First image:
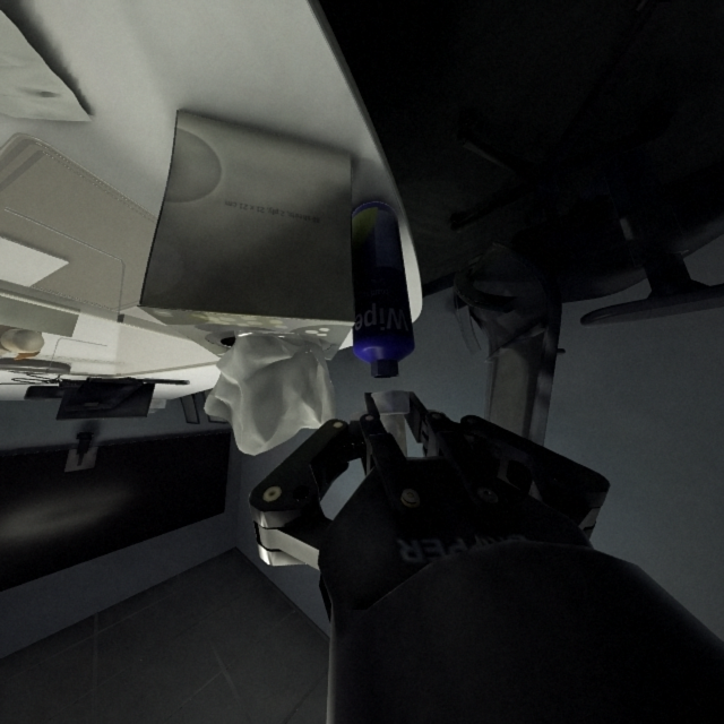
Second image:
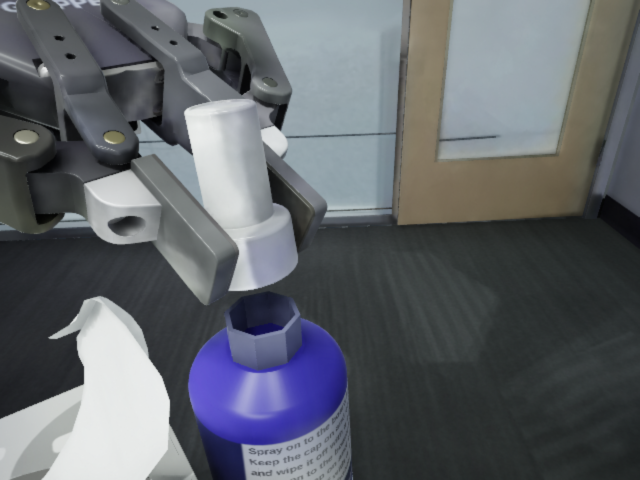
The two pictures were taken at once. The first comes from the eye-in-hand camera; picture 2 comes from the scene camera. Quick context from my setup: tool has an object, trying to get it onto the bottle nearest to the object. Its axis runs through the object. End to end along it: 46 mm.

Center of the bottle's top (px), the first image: (385, 376)
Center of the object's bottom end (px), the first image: (389, 393)
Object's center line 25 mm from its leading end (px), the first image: (392, 427)
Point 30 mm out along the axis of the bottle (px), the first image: (387, 414)
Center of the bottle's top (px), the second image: (262, 313)
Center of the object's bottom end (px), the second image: (250, 265)
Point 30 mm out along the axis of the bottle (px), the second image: (252, 224)
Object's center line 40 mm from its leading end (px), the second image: (225, 130)
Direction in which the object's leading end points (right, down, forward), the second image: [0.10, 0.90, 0.43]
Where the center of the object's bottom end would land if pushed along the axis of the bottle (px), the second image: (254, 304)
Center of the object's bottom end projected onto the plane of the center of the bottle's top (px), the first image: (388, 375)
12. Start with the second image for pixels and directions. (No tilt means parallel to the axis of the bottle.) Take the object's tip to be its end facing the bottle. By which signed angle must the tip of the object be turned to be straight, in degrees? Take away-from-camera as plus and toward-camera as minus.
+3.8°
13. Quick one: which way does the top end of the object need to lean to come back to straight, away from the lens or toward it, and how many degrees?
Toward the lens, 3.8°
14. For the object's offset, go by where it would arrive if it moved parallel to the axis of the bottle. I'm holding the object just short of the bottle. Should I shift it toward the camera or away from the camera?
I should shift it toward the camera.
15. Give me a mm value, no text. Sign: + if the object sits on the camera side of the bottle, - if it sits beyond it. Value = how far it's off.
-5.2
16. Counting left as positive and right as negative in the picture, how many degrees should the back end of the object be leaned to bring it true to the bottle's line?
-3.2°
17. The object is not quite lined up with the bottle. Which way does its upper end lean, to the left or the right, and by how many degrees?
To the left, 3.2°
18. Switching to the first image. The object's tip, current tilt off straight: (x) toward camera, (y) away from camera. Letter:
y
